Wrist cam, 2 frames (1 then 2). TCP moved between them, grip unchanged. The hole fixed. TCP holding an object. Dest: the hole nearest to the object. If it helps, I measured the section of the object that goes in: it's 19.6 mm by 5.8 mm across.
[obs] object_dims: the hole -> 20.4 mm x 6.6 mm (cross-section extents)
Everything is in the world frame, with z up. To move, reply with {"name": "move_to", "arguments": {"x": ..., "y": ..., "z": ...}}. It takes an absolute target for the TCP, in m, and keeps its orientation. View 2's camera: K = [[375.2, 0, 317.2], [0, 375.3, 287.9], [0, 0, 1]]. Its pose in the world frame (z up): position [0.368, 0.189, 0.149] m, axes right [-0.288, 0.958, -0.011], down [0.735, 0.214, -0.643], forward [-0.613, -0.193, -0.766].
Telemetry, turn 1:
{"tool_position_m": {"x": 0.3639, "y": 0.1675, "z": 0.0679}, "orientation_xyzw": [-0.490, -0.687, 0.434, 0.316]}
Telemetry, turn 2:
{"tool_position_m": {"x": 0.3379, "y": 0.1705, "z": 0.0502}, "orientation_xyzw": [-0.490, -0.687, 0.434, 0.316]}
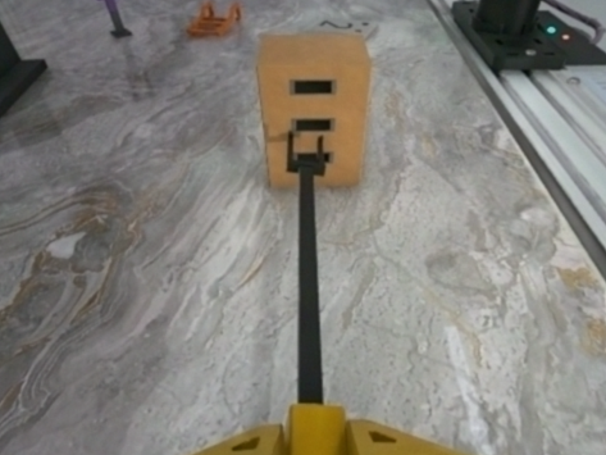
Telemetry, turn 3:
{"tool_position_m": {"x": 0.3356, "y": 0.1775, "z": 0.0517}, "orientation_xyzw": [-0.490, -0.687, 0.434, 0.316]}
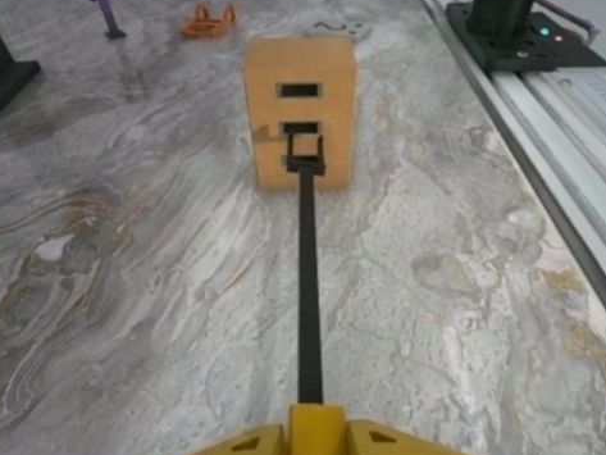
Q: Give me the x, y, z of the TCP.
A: {"x": 0.3356, "y": 0.1775, "z": 0.0517}

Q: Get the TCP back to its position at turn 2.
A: {"name": "move_to", "arguments": {"x": 0.3379, "y": 0.1705, "z": 0.0502}}

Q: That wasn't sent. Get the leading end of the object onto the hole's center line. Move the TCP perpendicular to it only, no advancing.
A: {"name": "move_to", "arguments": {"x": 0.3365, "y": 0.1749, "z": 0.0516}}
